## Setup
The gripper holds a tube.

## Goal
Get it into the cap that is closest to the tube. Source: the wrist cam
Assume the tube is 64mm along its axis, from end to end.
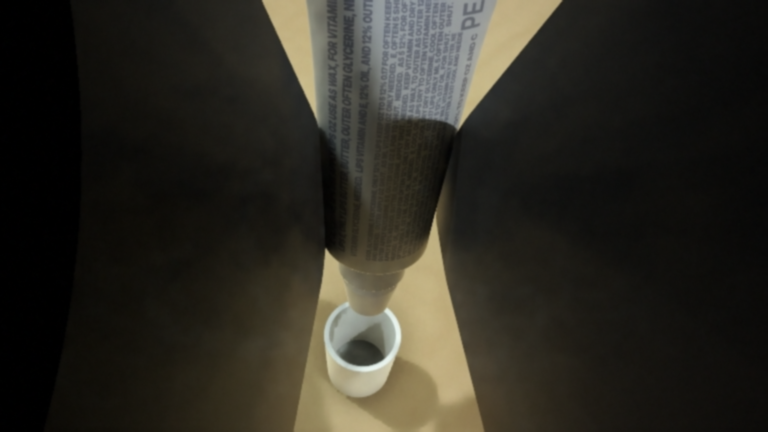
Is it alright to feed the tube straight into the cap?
Not yet. Swing the tube's upper end 12° nearer to the camera, pivoting on its bottom. Shift the tube 1.6 mm further from the camera. Then push it straight in.
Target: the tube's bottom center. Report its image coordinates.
(368, 301)
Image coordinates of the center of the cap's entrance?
(362, 333)
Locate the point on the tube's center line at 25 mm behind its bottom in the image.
(381, 187)
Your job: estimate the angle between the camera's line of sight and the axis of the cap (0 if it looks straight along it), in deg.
23
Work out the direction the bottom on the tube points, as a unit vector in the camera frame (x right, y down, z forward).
[-0.09, 0.73, 0.67]
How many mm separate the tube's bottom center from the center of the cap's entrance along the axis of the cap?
17.2 mm
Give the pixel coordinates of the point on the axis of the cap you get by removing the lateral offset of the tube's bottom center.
(369, 293)
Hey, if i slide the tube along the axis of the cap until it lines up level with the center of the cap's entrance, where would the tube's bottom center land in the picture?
(362, 341)
